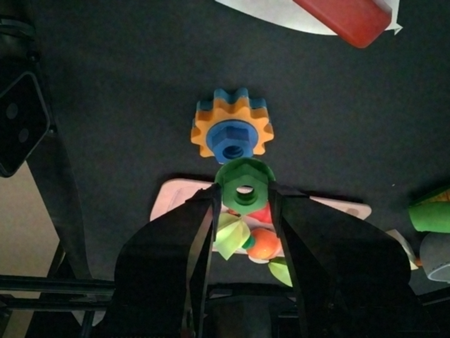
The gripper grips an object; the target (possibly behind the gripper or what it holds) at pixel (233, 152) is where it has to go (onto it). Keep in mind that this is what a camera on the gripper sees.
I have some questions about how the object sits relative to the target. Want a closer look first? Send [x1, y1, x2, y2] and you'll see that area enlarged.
[170, 110, 300, 240]
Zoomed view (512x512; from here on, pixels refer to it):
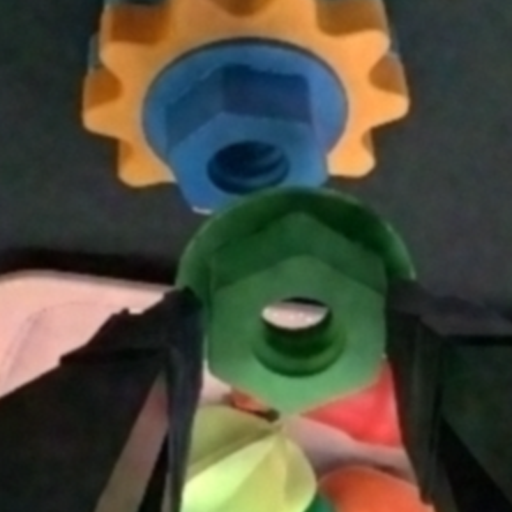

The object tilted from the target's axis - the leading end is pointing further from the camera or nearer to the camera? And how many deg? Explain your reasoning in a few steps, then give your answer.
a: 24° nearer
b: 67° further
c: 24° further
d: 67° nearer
If it were straight, the object would be seen about 56° from end-on
It's seen about 32° from end-on
Its tail end leans 56 - 32 = 24° nearer to the camera, so its leading end points further from the camera
Final answer: c
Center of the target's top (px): (248, 169)
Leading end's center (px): (294, 289)
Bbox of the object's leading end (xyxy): [176, 184, 413, 383]
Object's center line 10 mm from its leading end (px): (296, 328)
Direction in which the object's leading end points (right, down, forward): [0.03, -0.49, 0.87]
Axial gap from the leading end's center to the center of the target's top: 23.9 mm
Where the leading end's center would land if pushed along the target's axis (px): (283, 165)
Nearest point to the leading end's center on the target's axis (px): (255, 293)
